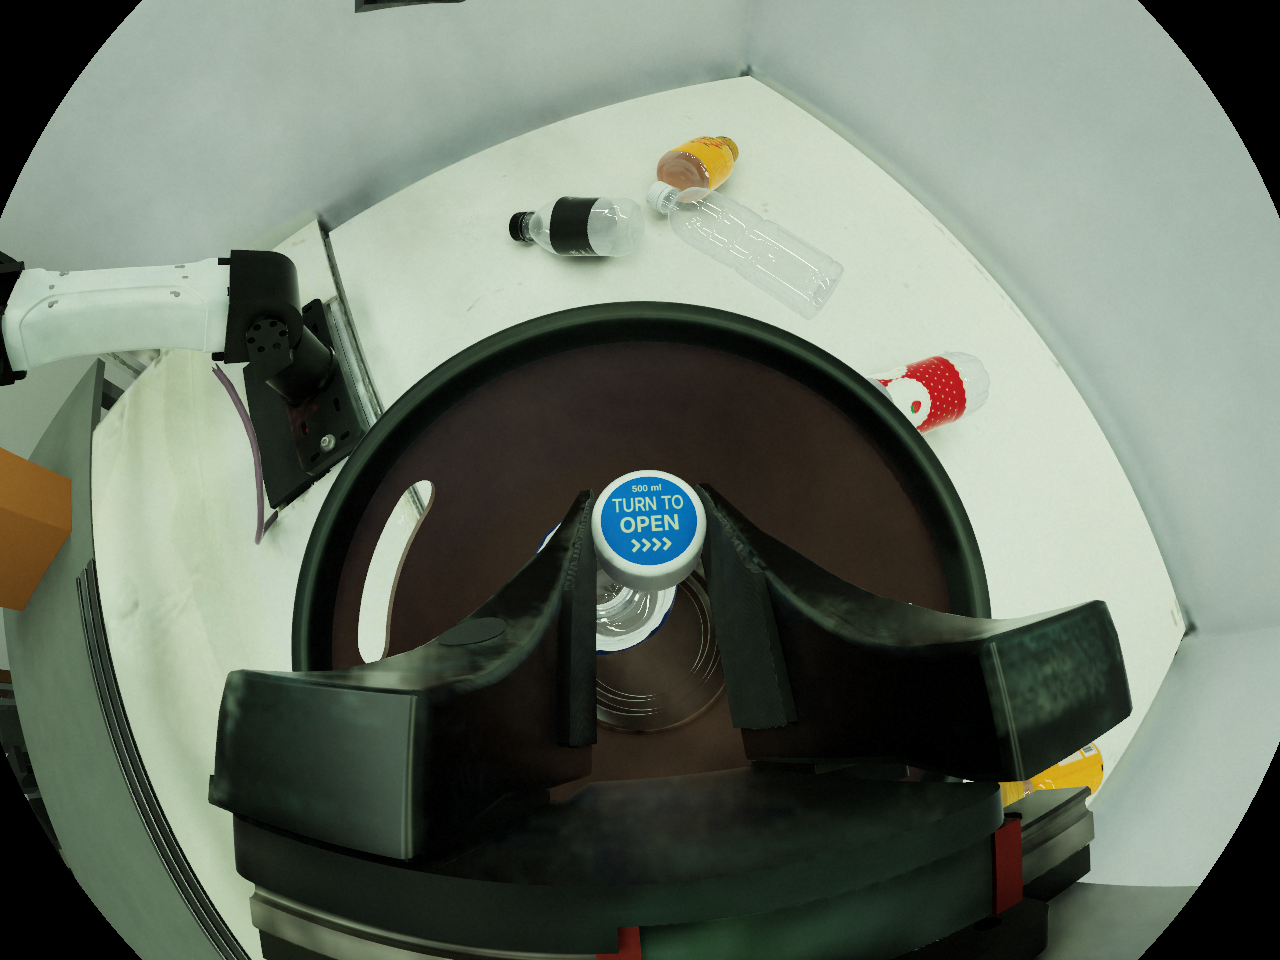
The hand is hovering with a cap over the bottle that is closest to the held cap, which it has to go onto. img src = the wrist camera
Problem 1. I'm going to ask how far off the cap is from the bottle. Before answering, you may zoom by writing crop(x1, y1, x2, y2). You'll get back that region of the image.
crop(470, 400, 790, 720)
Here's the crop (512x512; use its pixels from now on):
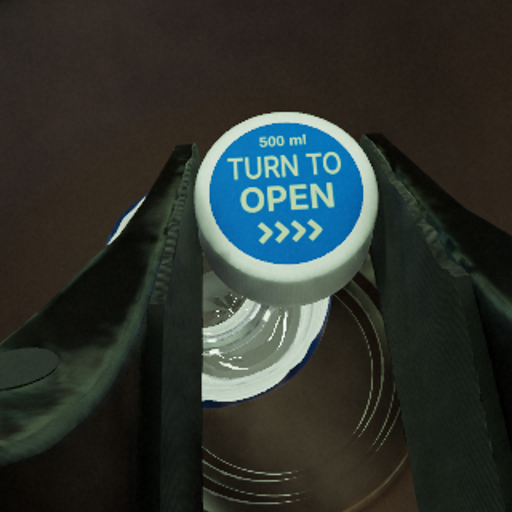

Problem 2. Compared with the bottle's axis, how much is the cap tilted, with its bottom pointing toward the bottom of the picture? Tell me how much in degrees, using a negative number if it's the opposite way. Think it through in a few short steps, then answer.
Bottom at (285, 223)
10 mm back along its center line: (286, 202)
If it were straight, that would be at (287, 213)
The difference has a component of 11.0 px toward the top of the picture
At about 5.92 px/mm, that's 11.0 / 5.92 = 1.9 mm
Its rear end leans asin(1.9 / 10) = 11° that way, so its bottom points toward the bottom of the picture
So: 11

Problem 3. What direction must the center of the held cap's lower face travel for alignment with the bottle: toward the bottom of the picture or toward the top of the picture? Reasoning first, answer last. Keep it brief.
Bottom at (285, 223), bottle at (197, 273)
Gap along the axis ≈ 14.5 mm
Pushed straight on, it lands at (283, 235)
Its miss has a component of 38.6 px toward the top of the picture
Scale that way ≈ 5.05 px/mm
Offset = 38.6 / 5.05 = 7.6 mm
So: Down

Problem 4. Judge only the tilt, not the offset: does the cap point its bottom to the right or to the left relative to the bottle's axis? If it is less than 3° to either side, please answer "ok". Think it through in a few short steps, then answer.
Bottom at (285, 223)
10 mm back along its center line: (286, 202)
If it were straight, that would be at (287, 213)
The difference has a component of 1.1 px to the left
At about 6.03 px/mm, that's 1.1 / 6.03 = 0.2 mm
Its rear end leans asin(0.2 / 10) = 1° that way, so its bottom points to the right
So: ok

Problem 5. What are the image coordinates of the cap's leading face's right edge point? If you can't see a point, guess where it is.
(372, 222)

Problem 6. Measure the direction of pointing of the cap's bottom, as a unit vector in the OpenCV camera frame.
[0.01, 0.46, 0.89]

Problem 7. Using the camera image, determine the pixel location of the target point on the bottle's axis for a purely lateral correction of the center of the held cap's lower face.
(190, 265)
